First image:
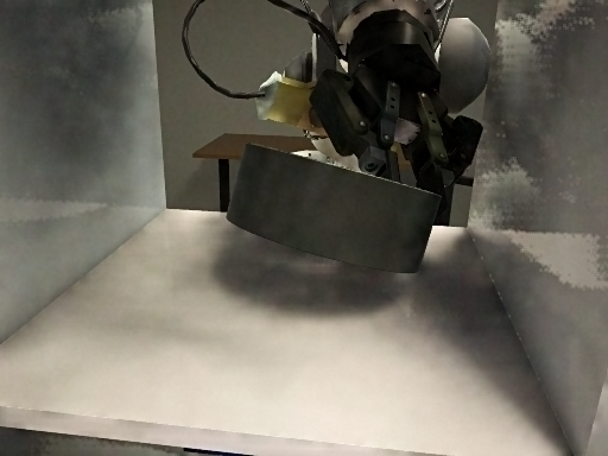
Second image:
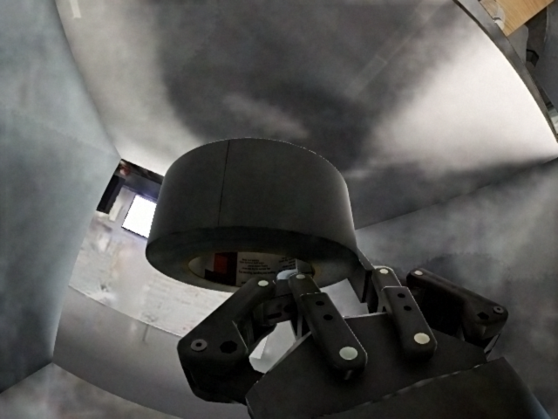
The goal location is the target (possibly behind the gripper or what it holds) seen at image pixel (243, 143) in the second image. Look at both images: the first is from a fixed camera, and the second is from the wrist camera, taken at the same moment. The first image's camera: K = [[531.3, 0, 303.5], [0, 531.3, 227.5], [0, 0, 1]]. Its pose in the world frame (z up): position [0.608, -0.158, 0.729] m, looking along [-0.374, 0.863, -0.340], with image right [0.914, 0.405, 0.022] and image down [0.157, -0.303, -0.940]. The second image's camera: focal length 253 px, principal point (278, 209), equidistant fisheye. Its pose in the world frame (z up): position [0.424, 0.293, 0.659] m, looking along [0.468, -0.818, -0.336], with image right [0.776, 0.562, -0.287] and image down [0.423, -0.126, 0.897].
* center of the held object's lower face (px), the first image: (322, 242)
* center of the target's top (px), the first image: (287, 284)
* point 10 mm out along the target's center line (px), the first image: (287, 271)
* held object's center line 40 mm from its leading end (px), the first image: (338, 182)
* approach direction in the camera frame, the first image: [-0.02, 0.94, 0.34]
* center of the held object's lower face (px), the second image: (254, 205)
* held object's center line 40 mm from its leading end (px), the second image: (251, 260)
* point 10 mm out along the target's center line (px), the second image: (238, 154)
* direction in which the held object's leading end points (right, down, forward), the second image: [0.00, -0.86, 0.51]
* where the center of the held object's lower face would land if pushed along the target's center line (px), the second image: (270, 161)
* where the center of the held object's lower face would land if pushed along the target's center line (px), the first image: (320, 292)
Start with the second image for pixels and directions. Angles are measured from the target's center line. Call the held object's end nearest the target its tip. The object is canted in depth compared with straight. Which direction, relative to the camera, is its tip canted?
Away from the camera
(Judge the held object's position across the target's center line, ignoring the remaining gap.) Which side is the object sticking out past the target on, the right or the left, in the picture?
right
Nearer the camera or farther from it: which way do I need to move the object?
Nearer the camera.
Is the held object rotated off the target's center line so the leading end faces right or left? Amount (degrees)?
left, 13°
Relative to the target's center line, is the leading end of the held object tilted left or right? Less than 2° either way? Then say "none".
left
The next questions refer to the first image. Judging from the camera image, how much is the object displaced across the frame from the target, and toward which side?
22.4 mm toward the right
